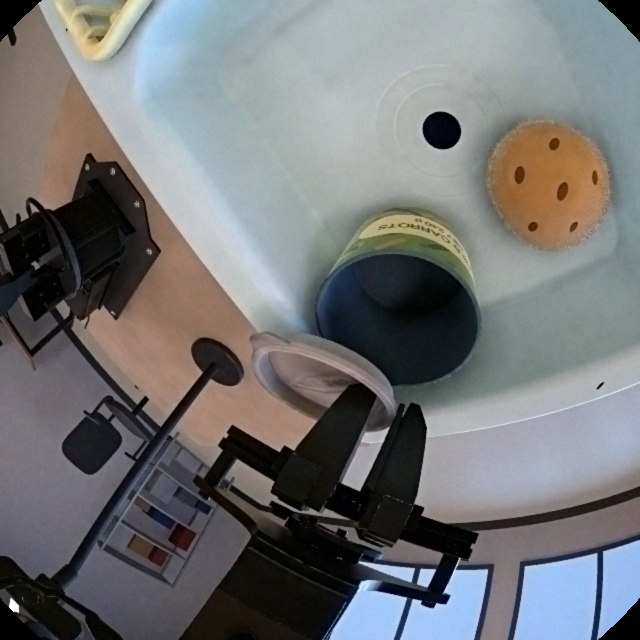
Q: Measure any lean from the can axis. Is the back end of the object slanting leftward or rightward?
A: It slants leftward.

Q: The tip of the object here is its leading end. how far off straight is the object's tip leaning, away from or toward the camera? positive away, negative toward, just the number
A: -12.5°

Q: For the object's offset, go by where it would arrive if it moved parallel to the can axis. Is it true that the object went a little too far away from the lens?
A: Yes

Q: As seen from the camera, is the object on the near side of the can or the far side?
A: far

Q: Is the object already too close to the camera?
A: No

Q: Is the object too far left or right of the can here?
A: left

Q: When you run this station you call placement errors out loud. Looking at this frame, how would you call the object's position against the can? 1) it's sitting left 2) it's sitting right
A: 1

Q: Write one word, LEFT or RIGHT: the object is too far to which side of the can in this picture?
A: LEFT
